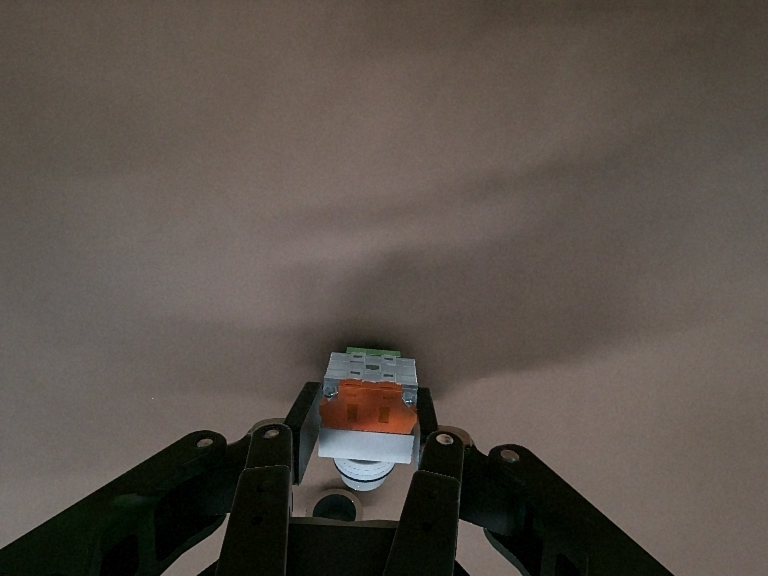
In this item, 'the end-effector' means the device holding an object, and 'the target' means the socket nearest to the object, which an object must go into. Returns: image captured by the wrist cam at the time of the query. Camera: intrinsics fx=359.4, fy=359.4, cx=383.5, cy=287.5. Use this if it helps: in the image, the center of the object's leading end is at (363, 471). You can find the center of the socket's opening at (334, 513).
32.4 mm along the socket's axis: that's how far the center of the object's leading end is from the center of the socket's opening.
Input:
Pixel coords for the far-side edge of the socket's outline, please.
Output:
(336, 493)
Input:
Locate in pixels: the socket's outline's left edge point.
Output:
(312, 513)
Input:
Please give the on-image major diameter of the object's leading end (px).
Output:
47 px
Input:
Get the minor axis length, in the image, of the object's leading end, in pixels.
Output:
39 px
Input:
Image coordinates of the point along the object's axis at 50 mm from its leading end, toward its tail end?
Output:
(371, 377)
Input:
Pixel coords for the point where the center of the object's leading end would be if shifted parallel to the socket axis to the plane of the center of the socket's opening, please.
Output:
(359, 521)
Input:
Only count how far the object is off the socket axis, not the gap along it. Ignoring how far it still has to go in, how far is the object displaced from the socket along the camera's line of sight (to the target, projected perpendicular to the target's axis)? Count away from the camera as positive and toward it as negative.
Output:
-3.7 mm
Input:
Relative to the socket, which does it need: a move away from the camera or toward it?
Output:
away
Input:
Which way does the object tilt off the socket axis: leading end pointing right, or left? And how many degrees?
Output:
Left, 0.6 degrees
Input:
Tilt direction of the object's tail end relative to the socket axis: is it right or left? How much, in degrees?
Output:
Right, 0.6 degrees
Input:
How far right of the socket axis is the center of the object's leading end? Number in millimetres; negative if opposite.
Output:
12.5
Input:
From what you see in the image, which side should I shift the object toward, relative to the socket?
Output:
The left
